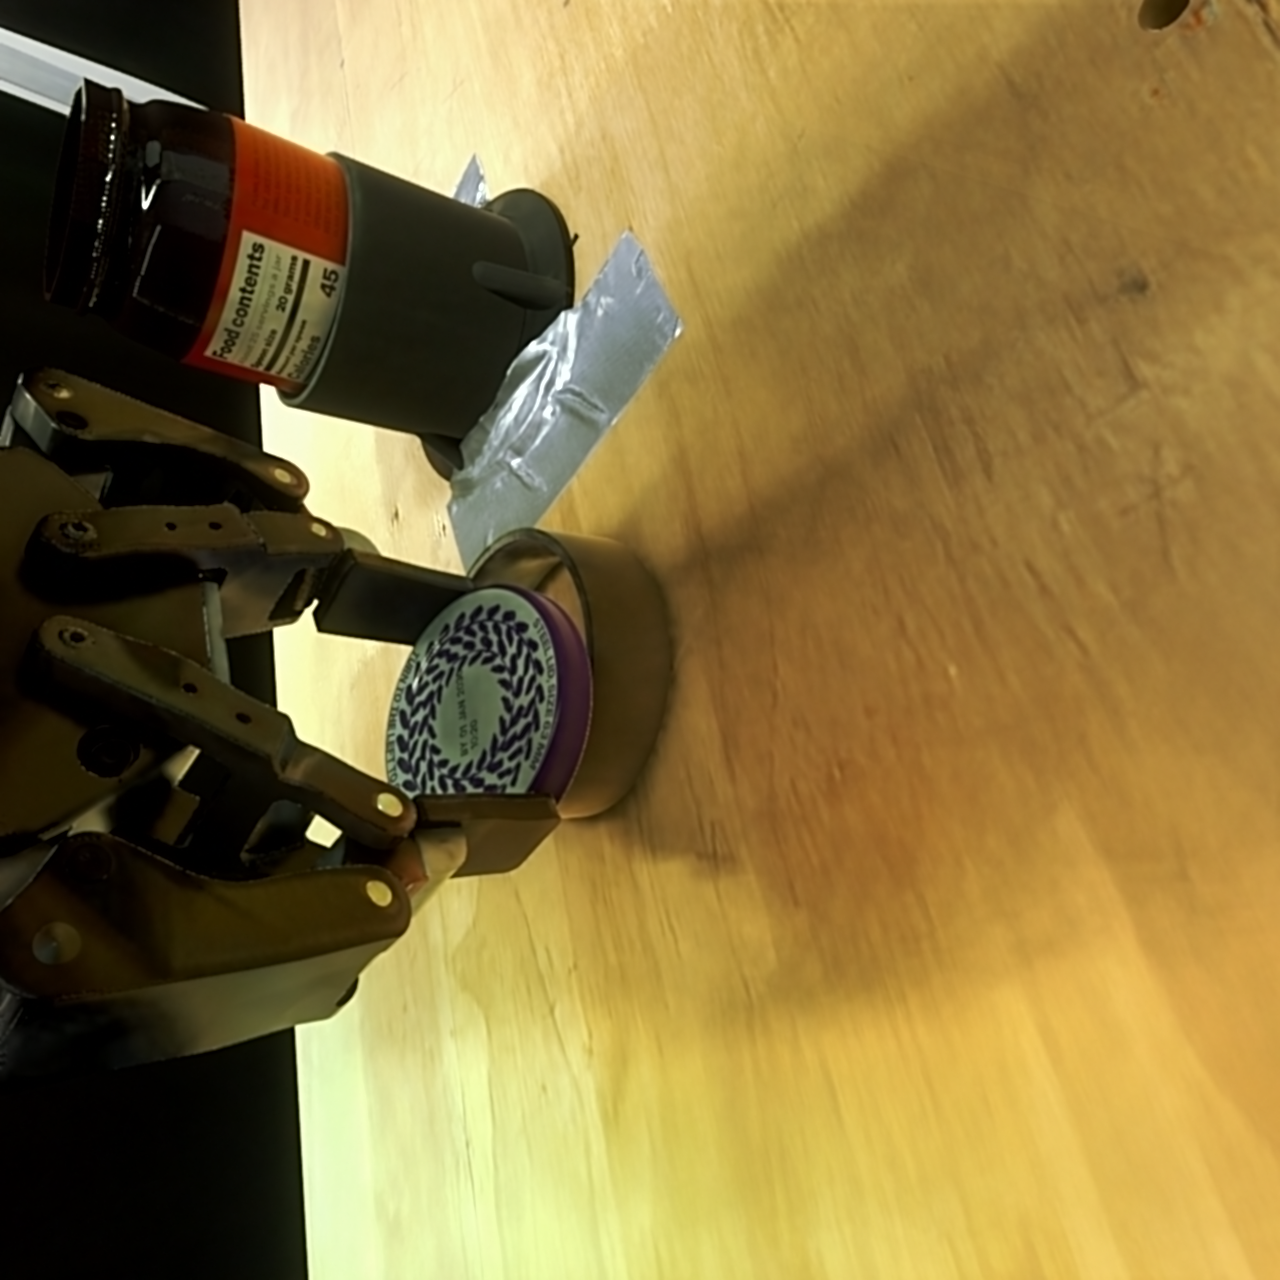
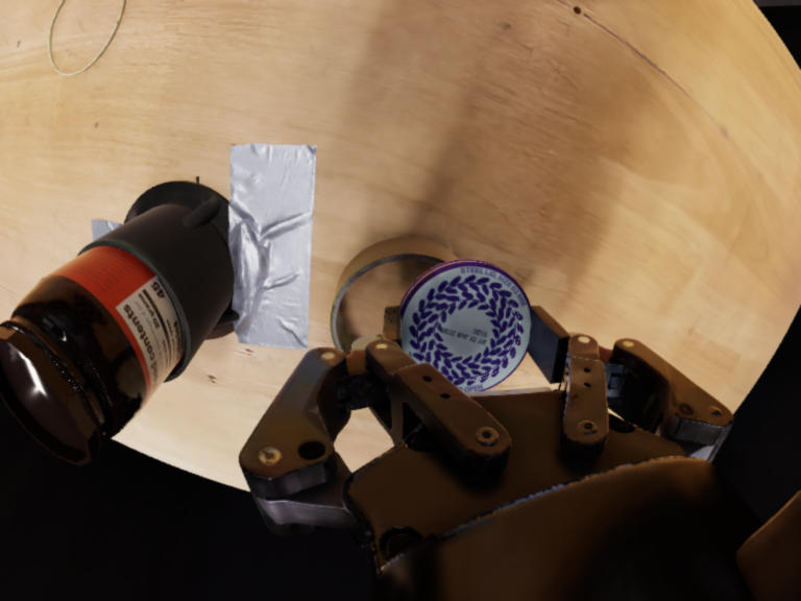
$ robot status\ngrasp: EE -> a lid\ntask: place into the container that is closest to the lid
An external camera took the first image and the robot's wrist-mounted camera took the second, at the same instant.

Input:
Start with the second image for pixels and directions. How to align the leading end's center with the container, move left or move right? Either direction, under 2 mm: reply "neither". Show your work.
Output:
Leading end at (464, 327), container at (407, 328)
Gap along the axis ≈ 18.3 mm
Pushed straight in, it lands at (457, 309)
Its miss has a component of 53.3 px right
Scale that way ≈ 1.89 px/mm
Offset = 53.3 / 1.89 = 28.2 mm
Answer: Left
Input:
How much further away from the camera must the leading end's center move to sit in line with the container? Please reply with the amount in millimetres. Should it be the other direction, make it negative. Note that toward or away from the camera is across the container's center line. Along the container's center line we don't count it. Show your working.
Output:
The second image: leading end at (464, 327), container at (407, 328)
The first image: leading end at (494, 720), container at (507, 674)
Let g be the gap along the axis, d the offset away from the second image's camera, and s the offset to the right in the second image
s ≈ 28.2 mm
In the second image it looks 2.5 mm out along the axis: 0.52 g + 0.85 d - 0.12 s = 2.5
In the first image it looks 2.1 mm out along the axis: 0.85 g + 0.27 d - 0.44 s = 2.1
Solving: g = 18.5 mm, d = -4.4 mm
Answer: 4.4
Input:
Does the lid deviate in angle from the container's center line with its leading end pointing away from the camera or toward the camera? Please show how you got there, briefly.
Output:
Leading end at (464, 327)
10 mm back along its center line: (468, 334)
If it were straight, that would be at (468, 338)
The difference has a component of 3.9 px toward the camera
At about 1.81 px/mm, that's 3.9 / 1.81 = 2.2 mm
Its tail end leans asin(2.2 / 10) = 13° that way, so its leading end points away from the camera
Answer: Away
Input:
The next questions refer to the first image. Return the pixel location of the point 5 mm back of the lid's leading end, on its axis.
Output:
(478, 716)
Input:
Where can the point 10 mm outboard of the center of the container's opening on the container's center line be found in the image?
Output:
(475, 672)
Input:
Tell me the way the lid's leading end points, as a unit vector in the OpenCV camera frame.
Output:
[0.64, 0.26, 0.72]
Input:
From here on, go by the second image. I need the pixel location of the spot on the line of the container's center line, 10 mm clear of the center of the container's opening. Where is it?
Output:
(408, 338)
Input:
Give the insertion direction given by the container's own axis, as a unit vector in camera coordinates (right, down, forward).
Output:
[-0.04, -0.45, 0.89]
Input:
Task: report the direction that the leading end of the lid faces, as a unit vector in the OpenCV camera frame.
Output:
[-0.02, -0.24, 0.97]
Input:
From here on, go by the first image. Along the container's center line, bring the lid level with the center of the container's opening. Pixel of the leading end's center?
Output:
(555, 723)
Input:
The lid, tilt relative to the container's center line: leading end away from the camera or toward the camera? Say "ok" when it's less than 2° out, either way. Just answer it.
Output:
Away
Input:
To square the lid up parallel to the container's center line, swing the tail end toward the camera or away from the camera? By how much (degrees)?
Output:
Away, 9°
